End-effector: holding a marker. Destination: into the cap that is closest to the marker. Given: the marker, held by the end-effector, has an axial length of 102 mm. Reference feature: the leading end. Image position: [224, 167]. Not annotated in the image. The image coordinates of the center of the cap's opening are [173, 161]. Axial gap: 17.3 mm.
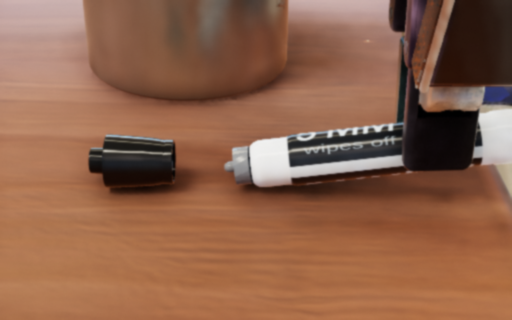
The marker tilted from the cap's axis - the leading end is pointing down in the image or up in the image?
down
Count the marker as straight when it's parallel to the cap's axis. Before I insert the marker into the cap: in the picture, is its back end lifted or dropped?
Lifted
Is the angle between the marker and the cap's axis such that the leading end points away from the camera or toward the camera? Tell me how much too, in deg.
away, 5.8 degrees
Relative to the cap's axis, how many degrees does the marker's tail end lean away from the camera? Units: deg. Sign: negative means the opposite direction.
-5.8
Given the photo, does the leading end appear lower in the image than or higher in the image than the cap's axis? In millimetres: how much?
lower, 1.7 mm
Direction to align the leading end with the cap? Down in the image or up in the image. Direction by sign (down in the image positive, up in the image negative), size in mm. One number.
-1.7
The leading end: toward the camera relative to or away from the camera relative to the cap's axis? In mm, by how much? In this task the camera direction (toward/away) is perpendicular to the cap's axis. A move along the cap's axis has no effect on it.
Unclear from this view: probably between 9.0 mm toward and 8.0 mm away. I'd look again from closer, or from another side.
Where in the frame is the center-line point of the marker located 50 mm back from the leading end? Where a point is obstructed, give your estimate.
[368, 151]
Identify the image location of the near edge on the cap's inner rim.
[172, 161]
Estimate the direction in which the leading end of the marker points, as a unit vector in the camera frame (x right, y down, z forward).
[-0.99, 0.11, 0.08]
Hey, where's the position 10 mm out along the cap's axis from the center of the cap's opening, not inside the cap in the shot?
[202, 162]
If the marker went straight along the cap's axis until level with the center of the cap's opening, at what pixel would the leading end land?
[174, 166]
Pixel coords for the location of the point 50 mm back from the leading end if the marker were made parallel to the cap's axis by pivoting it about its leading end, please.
[367, 170]
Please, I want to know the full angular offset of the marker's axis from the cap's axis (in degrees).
9.2 degrees
